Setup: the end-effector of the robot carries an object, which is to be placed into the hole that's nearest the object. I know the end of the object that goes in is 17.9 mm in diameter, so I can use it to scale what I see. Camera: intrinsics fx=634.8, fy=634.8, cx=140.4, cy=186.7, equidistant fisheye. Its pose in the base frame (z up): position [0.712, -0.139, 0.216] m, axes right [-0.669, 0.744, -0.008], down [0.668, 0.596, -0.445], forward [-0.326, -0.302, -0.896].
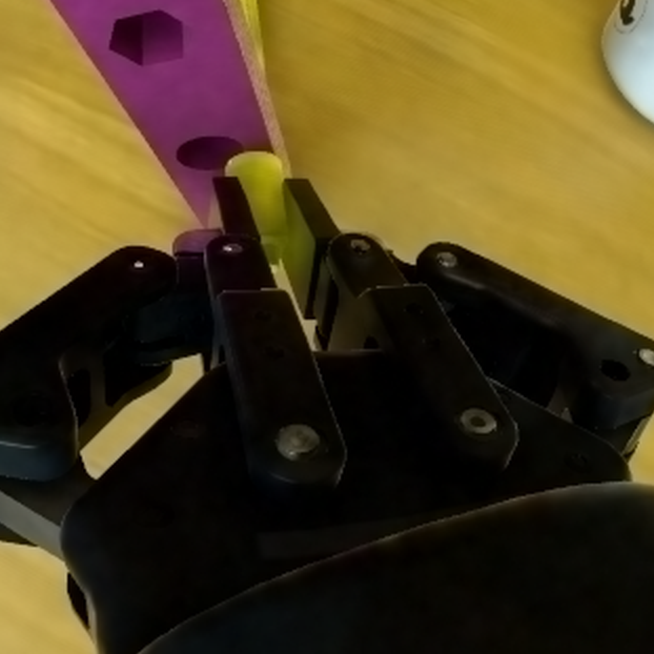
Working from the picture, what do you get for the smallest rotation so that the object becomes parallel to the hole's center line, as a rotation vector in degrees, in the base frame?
[-2, 2, 1]
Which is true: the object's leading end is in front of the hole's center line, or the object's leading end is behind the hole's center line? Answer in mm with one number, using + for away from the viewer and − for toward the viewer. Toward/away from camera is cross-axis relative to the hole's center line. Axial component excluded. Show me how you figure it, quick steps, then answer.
Leading end at [253, 165], hole at [210, 153]
Gap along the axis ≈ 1.2 mm
Pushed straight in, it lands at [252, 162]
Its miss has a component of 11.7 px away from the viewer
Scale that way ≈ 1.71 px/mm
Offset = 11.7 / 1.71 = 6.8 mm
So: +6.8
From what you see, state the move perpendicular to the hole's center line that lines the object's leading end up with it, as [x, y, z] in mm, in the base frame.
[8.5, -9.4, 4.9]
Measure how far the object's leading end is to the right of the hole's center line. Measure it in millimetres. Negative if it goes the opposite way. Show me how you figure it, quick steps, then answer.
Leading end at [253, 165], hole at [210, 153]
Gap along the axis ≈ 1.2 mm
Pushed straight in, it lands at [252, 162]
Its miss has a component of 41.6 px to the right
Scale that way ≈ 3.55 px/mm
Offset = 41.6 / 3.55 = 11.7 mm
So: +11.7
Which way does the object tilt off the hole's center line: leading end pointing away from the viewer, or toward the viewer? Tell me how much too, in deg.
3° away
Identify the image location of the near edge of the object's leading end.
[252, 150]
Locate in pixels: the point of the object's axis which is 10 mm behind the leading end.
[256, 196]
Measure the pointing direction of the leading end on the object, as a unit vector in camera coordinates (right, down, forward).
[0.01, -0.87, 0.49]
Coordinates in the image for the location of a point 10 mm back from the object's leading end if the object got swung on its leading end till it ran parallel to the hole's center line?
[256, 197]
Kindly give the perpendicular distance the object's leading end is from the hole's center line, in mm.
13.6
